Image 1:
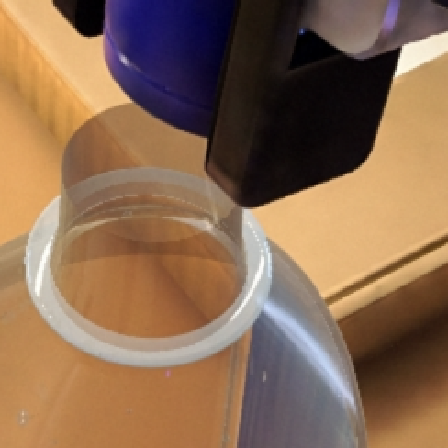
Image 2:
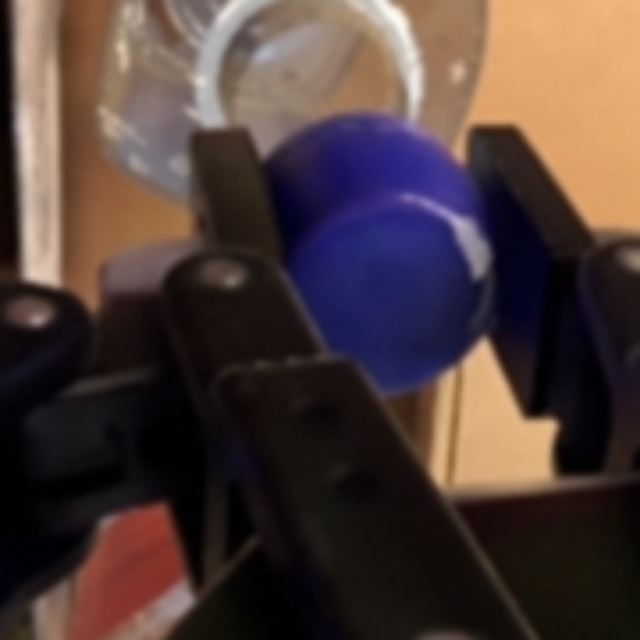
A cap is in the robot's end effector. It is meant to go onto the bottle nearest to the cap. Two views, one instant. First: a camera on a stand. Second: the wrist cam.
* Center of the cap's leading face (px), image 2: (353, 212)
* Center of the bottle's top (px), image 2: (323, 110)
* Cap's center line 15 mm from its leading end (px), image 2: (376, 274)
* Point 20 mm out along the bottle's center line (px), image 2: (340, 145)

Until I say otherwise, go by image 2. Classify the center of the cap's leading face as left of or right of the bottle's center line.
Right
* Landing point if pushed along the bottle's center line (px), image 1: (215, 115)

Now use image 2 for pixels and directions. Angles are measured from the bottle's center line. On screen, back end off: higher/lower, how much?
Lower, 13.3°

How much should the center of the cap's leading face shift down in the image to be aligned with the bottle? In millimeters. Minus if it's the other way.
-12

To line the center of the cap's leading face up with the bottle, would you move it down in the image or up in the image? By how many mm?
12 mm up
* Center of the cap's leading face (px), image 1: (218, 72)
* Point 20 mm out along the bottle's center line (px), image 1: (158, 50)
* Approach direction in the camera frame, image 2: [0.04, -0.23, 0.97]
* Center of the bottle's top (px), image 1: (153, 169)

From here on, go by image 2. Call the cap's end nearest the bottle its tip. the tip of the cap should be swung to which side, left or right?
right

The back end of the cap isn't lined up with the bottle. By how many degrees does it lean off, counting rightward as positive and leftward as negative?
+4.4°
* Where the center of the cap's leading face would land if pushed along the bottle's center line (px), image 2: (346, 197)

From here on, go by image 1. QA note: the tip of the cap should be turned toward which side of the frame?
Right

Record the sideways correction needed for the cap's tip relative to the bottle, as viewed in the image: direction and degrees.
Right, 8.1°
